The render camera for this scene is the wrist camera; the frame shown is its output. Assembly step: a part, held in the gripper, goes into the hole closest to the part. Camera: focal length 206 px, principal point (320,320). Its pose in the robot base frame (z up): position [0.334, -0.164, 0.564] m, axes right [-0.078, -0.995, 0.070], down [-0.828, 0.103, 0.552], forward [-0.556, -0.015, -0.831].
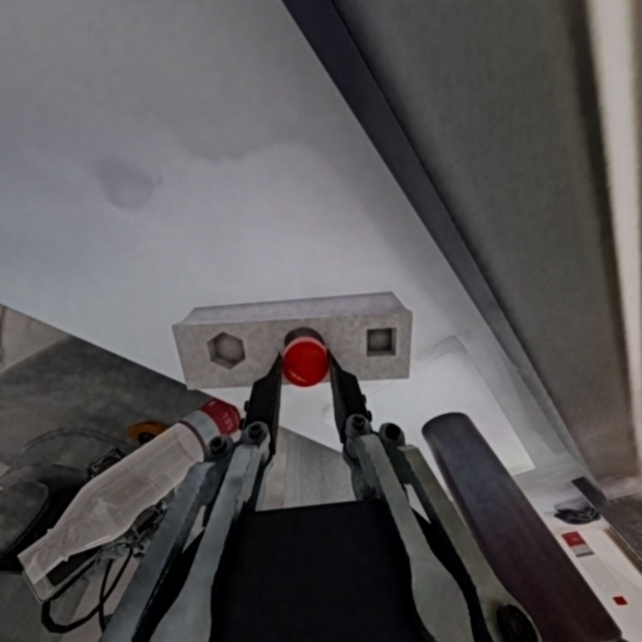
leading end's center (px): (305,356)
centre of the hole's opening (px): (303,346)
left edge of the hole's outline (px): (282,342)
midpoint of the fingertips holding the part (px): (305,351)
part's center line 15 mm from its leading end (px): (305,366)
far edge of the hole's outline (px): (299,365)
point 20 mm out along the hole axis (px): (301,357)
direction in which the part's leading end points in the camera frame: [-0.10, -0.24, 0.97]
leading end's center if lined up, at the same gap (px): (301,353)
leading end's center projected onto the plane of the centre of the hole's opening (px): (306,349)
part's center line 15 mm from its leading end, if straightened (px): (303,366)

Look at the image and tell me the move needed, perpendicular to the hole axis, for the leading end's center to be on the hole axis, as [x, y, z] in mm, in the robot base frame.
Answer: [2.6, 2.1, -1.0]

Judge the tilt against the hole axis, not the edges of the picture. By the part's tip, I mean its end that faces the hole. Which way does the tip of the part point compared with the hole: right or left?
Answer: Left

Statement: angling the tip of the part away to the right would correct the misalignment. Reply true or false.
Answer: true

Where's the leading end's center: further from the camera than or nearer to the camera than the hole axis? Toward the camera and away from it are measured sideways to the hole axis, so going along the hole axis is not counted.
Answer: further

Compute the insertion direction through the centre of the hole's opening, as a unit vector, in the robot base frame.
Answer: [-0.33, -0.04, -0.94]

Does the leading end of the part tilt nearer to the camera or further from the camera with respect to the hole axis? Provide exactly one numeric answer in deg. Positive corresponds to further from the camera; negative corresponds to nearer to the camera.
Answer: 1.7

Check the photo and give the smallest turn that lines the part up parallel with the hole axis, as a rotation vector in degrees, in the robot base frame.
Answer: [-5, 0, 2]
